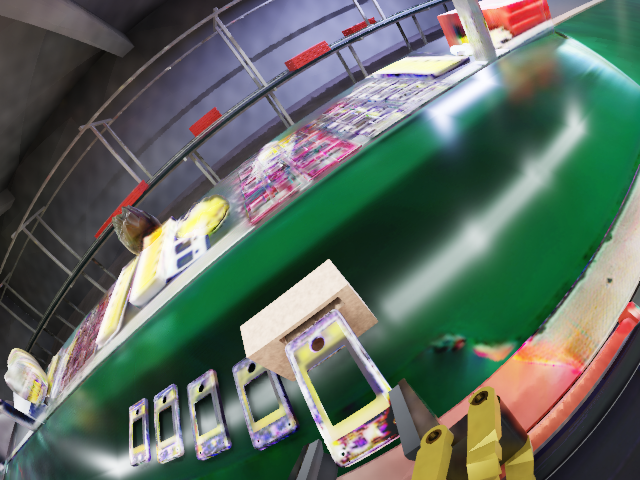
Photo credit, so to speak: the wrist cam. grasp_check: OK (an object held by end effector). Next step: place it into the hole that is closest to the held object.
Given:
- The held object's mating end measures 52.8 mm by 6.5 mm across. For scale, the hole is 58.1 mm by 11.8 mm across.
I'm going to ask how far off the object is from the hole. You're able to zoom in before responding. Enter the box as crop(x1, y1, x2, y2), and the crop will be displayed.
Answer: crop(210, 260, 430, 480)
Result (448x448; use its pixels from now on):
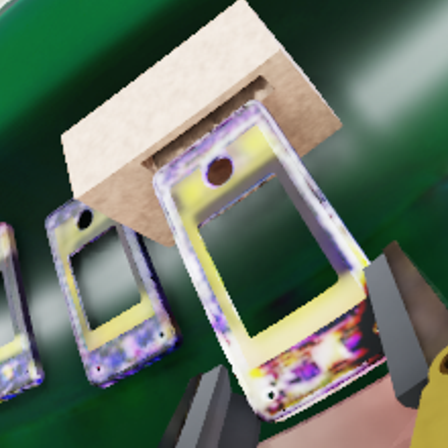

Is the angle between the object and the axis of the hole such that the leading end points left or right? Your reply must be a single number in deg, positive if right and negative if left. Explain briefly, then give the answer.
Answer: Leading end at (205, 140)
50 mm back along its center line: (260, 244)
If it were straight, that would be at (257, 244)
The difference has a component of 2.4 px right
At about 3.09 px/mm, that's 2.4 / 3.09 = 0.8 mm
Its back end leans asin(0.8 / 50) = 1° that way, so its leading end points left
So: -1

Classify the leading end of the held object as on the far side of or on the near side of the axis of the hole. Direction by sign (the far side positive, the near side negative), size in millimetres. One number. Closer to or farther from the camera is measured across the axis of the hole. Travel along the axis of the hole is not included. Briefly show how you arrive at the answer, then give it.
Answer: Leading end at (205, 140), hole at (207, 127)
Gap along the axis ≈ 2.9 mm
Pushed straight in, it lands at (202, 135)
Its miss has a component of 4.8 px to the far side
Scale that way ≈ 1.7 px/mm
Offset = 4.8 / 1.7 = 2.8 mm
So: 2.8

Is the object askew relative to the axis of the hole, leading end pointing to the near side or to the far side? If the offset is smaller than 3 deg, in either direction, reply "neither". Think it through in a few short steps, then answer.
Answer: If it were straight, the object would be seen about 50° from end-on
It's seen about 52° from end-on
Its back end leans 52 - 50 = 2° to the far side, so its leading end points to the near side
So: neither
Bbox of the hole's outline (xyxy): [139, 74, 275, 175]
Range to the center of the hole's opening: 21.8 cm
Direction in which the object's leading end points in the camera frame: [-0.37, -0.48, 0.80]
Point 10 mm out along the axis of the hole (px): (216, 146)
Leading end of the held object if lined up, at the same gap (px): (209, 132)
